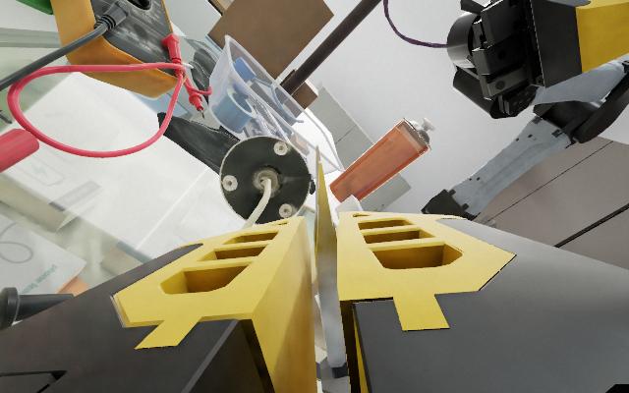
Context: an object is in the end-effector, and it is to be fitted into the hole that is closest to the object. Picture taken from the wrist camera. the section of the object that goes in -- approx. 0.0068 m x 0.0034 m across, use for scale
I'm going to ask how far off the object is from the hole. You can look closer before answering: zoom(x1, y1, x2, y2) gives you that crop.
zoom(290, 290, 390, 390)
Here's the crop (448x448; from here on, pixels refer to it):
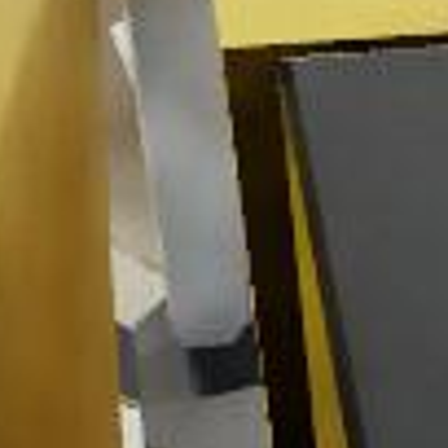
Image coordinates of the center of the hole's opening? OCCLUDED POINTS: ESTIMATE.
[238, 357]
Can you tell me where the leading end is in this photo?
[208, 329]
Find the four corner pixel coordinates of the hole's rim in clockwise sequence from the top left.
[184, 338], [282, 314], [294, 376], [192, 401]
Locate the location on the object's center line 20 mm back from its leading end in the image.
[194, 181]
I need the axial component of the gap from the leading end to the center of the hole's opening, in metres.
0.0020
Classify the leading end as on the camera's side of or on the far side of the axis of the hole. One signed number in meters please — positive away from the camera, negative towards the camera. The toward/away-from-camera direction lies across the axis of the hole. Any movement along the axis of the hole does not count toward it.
0.0020
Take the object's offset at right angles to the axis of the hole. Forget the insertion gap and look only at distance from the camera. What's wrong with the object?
Too far from the camera.
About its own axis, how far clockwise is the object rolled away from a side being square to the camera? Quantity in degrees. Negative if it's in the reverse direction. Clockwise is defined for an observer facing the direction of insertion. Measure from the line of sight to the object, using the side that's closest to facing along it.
-2
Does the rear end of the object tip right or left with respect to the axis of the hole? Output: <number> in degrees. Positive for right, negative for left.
9
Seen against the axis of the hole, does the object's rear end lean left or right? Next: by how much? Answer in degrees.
9 degrees right
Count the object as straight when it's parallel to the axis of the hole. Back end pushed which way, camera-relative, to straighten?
Away from the camera.
